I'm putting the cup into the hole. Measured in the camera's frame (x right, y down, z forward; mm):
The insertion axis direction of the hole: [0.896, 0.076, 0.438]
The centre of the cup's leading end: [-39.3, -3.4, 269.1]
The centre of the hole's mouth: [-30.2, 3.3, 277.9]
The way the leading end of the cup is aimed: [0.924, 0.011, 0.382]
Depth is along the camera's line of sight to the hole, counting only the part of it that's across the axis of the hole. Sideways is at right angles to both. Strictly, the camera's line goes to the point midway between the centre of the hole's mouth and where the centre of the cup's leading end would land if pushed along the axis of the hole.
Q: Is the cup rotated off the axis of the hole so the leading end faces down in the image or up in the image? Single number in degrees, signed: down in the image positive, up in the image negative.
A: -3.8

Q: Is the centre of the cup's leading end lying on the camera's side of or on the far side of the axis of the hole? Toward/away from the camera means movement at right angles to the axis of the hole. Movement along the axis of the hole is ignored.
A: camera's side

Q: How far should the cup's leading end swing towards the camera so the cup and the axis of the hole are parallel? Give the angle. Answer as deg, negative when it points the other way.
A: -3.5

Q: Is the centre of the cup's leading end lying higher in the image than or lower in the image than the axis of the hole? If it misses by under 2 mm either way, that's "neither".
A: higher
